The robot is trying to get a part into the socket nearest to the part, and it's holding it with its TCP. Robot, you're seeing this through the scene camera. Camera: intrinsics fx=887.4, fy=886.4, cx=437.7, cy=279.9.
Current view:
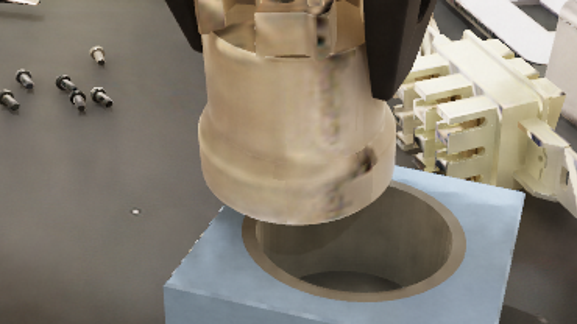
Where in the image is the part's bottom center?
[299, 163]

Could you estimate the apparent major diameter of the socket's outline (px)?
197 px

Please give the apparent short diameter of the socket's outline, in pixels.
112 px

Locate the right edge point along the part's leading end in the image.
[396, 167]

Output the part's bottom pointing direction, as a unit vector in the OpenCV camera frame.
[-0.09, 0.70, 0.71]

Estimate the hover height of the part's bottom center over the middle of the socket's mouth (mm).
10 mm

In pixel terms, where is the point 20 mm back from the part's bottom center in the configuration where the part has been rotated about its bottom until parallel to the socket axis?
[303, 76]

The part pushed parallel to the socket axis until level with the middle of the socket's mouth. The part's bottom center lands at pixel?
[298, 203]

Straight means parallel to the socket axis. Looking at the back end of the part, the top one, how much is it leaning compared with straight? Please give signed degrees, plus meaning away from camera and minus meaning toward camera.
-8°

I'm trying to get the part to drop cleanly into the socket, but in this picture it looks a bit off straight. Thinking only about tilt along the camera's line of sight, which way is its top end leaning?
Toward the camera

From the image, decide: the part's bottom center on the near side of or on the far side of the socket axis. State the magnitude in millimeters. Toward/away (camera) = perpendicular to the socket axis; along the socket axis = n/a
far side, 9 mm

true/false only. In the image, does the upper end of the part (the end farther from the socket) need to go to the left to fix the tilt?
false

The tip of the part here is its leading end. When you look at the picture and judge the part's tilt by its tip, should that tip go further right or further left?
The tip should go further left.

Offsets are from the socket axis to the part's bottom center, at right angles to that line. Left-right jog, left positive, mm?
-13 mm

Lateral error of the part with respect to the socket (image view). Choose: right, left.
Left
